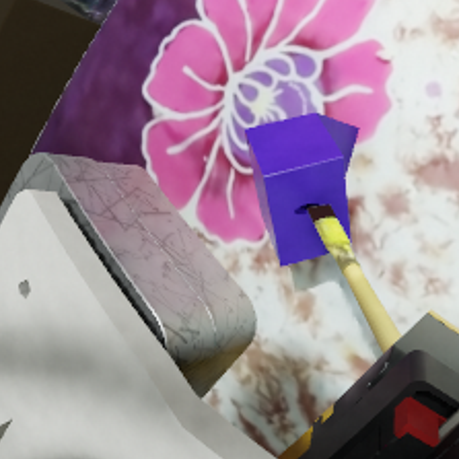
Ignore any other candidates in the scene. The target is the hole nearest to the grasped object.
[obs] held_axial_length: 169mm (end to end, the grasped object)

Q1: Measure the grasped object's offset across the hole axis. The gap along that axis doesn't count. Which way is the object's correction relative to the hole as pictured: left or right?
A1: Left
